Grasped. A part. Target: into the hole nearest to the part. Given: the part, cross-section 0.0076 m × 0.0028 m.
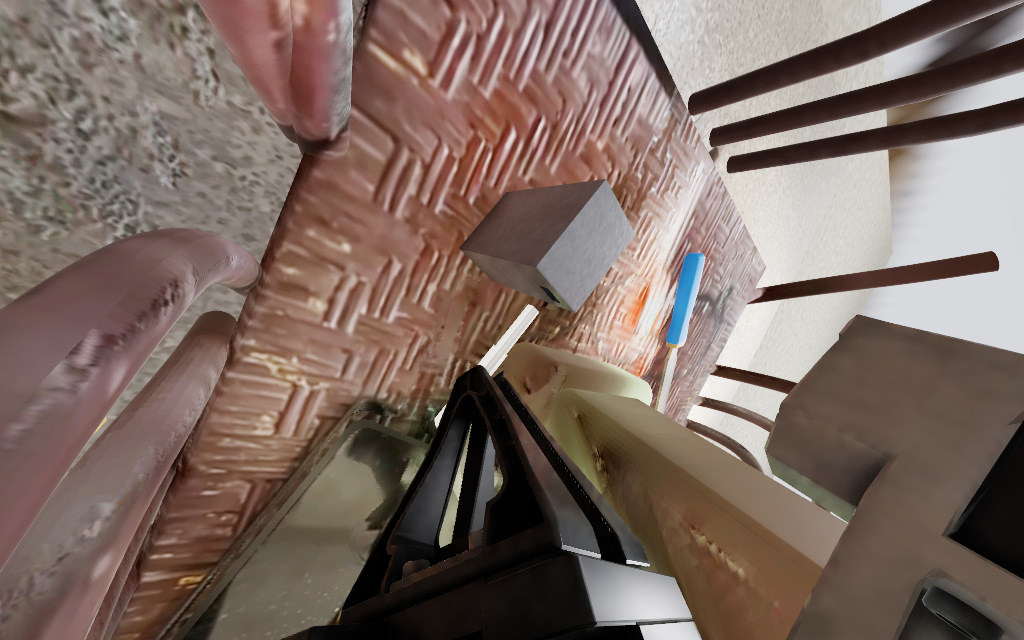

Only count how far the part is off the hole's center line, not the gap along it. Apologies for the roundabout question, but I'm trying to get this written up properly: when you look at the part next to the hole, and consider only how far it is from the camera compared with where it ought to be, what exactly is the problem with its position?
It's too far from the camera

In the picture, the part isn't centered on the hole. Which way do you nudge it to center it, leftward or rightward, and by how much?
Rightward, 2.0 mm
